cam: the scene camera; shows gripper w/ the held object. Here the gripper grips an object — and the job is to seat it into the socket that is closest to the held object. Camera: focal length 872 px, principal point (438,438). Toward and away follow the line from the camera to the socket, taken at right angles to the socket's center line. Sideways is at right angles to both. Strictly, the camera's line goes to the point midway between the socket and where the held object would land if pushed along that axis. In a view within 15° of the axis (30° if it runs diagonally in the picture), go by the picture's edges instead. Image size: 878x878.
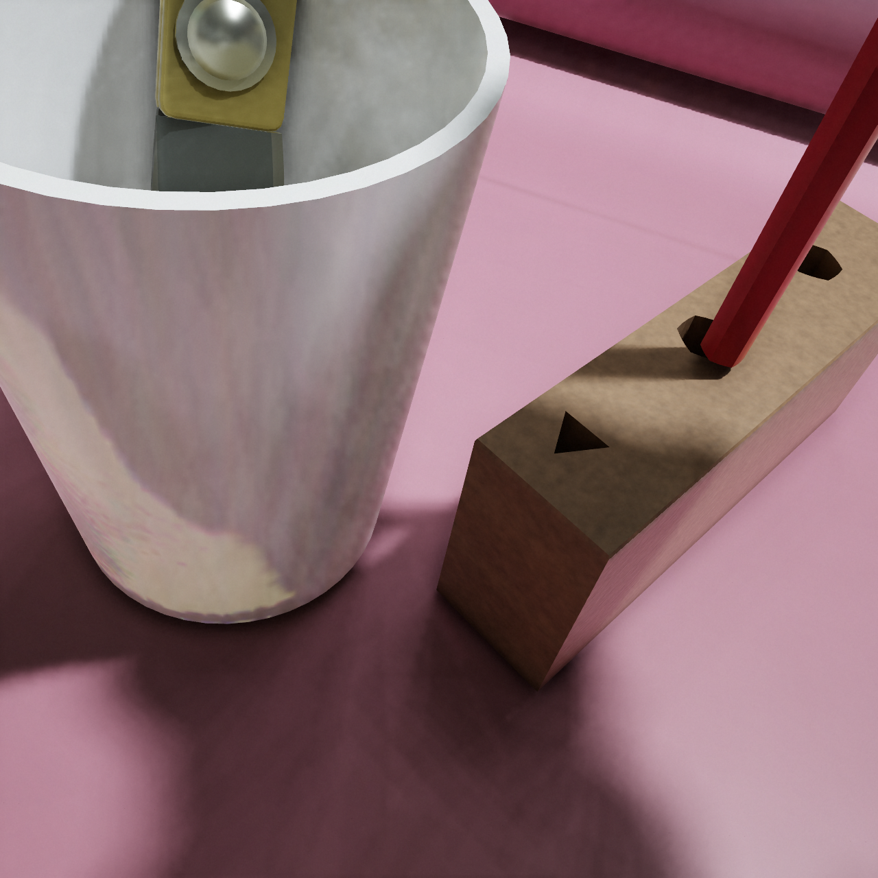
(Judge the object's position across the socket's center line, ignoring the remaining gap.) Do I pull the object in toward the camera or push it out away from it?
Push it out away from the camera, 5.9 mm.
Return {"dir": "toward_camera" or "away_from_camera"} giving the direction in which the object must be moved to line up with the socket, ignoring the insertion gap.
{"dir": "away_from_camera"}
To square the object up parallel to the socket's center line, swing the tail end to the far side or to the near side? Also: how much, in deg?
1° to the near side
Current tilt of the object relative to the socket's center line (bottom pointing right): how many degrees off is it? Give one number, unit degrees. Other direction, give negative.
-1
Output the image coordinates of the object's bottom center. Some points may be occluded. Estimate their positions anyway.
(722,351)
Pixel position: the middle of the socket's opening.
(709,338)
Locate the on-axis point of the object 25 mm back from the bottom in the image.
(781,247)
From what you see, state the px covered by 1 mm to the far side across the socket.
3.3
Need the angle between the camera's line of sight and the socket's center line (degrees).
51
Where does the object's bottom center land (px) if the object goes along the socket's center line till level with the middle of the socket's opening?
(715,363)
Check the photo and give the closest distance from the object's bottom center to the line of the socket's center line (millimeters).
6.8
